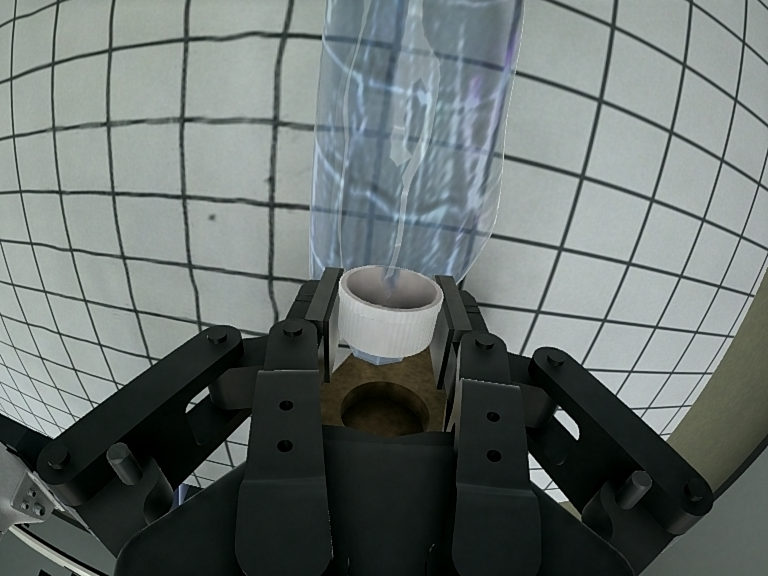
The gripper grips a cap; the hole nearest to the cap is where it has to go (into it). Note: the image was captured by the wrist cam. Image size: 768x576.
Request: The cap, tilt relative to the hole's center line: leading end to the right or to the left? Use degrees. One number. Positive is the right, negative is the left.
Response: 1

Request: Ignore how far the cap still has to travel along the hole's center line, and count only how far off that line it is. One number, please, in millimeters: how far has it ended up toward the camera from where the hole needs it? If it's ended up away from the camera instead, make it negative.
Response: -9.5 mm

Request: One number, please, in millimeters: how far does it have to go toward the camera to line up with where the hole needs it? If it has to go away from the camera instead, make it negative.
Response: +9.5 mm

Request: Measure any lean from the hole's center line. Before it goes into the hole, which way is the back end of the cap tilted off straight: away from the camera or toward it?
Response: The back end is tilted 4° away from the camera.

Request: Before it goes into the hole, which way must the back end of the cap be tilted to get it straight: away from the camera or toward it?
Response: The back end must be tilted 4° toward the camera.

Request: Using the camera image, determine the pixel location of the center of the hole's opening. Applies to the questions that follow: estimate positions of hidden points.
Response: [385, 412]

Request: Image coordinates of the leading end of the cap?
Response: [384, 331]

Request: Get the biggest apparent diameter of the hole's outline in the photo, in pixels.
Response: 90

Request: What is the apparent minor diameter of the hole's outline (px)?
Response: 66

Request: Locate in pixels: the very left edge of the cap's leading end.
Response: [338, 322]

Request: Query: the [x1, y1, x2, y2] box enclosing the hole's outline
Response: [340, 381, 429, 448]

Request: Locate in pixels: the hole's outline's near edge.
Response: [379, 448]

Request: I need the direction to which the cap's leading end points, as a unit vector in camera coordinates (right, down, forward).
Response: [-0.13, 0.89, 0.43]

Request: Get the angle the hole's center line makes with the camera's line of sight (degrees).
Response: 41

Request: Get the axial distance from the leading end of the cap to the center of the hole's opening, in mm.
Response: 28.5

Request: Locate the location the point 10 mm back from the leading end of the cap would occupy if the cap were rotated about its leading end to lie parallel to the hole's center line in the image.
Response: [389, 305]

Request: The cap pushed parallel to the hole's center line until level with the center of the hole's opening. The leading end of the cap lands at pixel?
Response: [374, 391]
